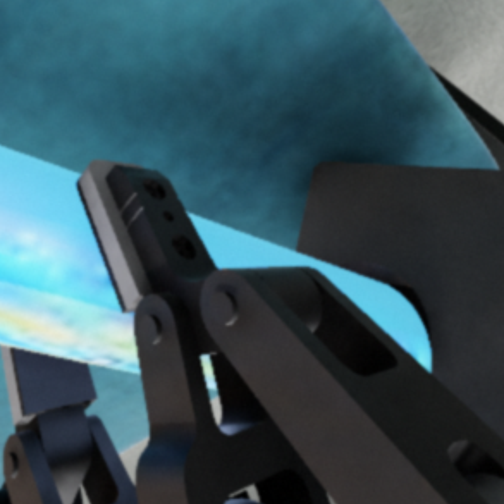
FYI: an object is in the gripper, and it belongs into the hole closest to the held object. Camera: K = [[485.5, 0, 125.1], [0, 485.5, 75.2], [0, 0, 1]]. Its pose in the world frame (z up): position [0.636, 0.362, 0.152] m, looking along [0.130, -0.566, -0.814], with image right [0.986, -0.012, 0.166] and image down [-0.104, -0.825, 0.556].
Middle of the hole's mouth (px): [362, 325]
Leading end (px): [369, 346]
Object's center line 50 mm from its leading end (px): [268, 317]
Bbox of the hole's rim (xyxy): [305, 262, 430, 398]
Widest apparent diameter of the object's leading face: 146 px
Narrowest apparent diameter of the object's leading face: 111 px
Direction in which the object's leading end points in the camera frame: [0.85, 0.39, 0.36]
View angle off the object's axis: 37 degrees
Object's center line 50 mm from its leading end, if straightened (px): [294, 311]
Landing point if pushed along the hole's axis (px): [374, 349]

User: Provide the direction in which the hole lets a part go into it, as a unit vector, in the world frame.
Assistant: [0.72, -0.69, 0.00]

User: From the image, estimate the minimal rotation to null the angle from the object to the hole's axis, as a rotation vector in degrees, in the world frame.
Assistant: [3, 3, -11]

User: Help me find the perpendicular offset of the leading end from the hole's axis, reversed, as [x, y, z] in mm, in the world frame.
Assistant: [0.4, 0.4, -9.1]

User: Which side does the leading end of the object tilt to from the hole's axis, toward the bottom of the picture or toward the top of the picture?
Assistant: Up

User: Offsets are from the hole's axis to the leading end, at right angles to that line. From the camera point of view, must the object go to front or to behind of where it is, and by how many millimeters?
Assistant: To behind, 6.8 mm

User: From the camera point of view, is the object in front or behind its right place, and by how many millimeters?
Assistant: In front, 6.8 mm

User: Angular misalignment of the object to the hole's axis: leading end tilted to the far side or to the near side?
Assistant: Near side
